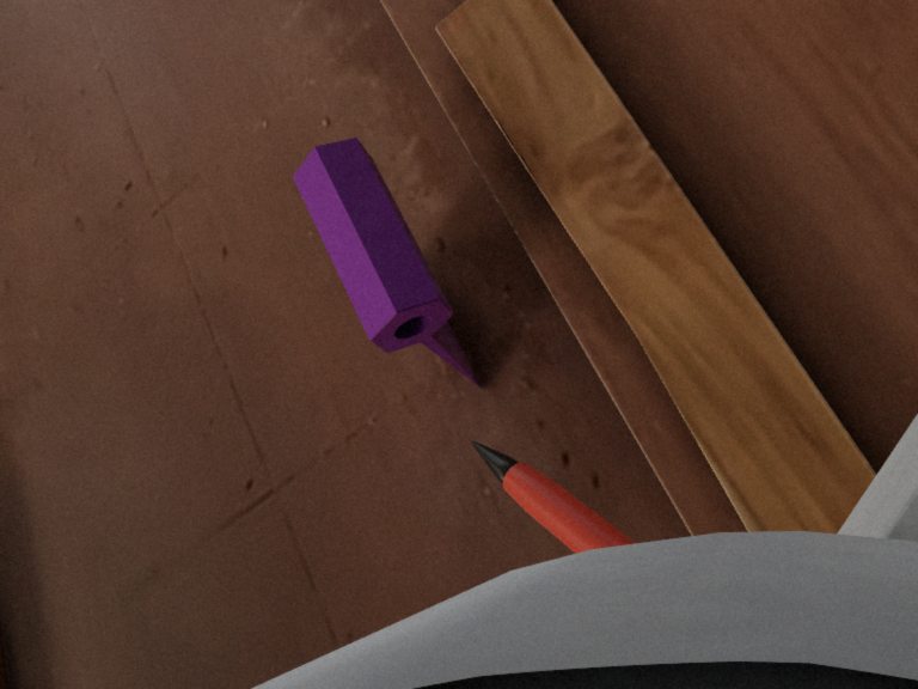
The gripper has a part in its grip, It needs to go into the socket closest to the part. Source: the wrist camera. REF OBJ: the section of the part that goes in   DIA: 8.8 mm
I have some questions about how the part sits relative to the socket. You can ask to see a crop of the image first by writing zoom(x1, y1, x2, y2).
zoom(280, 180, 680, 580)
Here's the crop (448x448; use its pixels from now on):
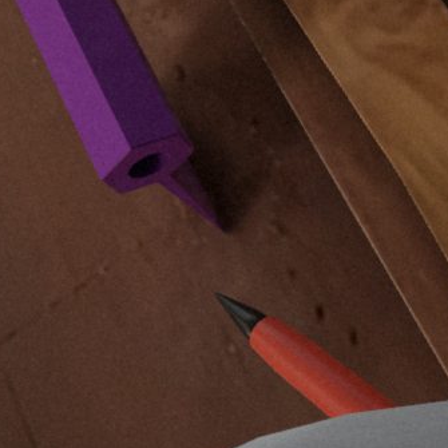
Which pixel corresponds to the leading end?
(215,293)
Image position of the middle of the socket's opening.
(149,165)
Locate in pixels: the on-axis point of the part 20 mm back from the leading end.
(284,349)
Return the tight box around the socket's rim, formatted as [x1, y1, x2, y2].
[128, 152, 169, 178]
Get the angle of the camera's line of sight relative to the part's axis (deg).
59°
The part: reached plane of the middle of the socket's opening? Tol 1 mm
no
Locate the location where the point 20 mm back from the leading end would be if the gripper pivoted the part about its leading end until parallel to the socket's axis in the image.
(259,381)
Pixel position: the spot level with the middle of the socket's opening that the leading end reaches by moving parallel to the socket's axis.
(152,167)
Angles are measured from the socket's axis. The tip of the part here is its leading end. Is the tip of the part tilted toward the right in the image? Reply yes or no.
no
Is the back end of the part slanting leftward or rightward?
It slants rightward.
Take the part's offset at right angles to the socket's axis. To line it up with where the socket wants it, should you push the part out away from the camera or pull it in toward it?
Pull in
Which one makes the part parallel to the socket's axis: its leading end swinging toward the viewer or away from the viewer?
toward
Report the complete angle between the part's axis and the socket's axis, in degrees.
28°
